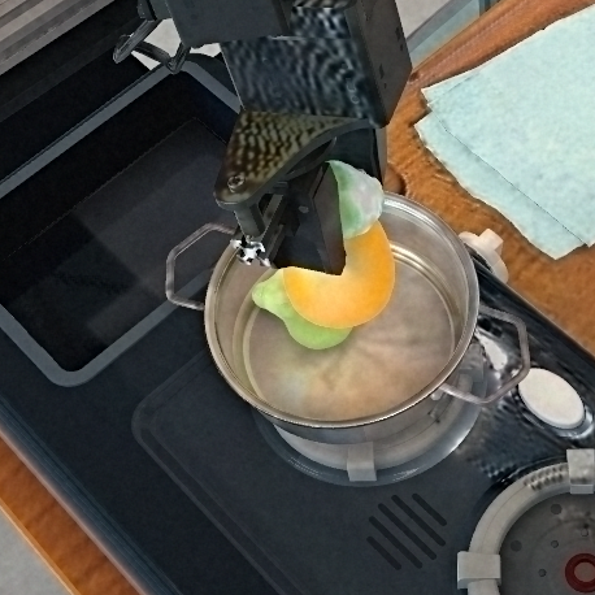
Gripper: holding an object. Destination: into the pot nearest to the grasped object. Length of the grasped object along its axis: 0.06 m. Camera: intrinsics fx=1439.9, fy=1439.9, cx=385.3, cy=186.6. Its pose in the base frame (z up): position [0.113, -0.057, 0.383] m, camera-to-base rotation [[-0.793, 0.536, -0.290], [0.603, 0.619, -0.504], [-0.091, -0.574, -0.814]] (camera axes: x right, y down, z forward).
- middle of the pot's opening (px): (340, 301)
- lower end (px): (340, 288)
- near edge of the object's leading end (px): (349, 329)
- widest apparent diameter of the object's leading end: 104 px
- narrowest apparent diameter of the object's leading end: 82 px
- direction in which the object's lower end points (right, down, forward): [0.01, 0.66, 0.75]
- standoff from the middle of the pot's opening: 9.4 mm
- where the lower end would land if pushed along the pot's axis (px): (343, 301)
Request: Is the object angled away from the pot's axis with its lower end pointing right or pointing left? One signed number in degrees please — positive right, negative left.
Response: -6
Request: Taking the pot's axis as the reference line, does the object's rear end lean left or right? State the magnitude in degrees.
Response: right, 6°
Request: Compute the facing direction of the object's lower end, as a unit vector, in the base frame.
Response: [0.13, 0.03, -0.99]
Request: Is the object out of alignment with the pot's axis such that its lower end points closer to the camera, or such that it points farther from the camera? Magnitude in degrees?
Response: closer, 5°
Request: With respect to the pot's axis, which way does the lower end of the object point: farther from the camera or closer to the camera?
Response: closer
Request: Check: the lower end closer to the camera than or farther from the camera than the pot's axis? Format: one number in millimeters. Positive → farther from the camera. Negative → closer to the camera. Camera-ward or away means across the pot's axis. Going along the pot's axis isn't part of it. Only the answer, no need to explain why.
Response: -0.5
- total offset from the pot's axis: 1.0 mm
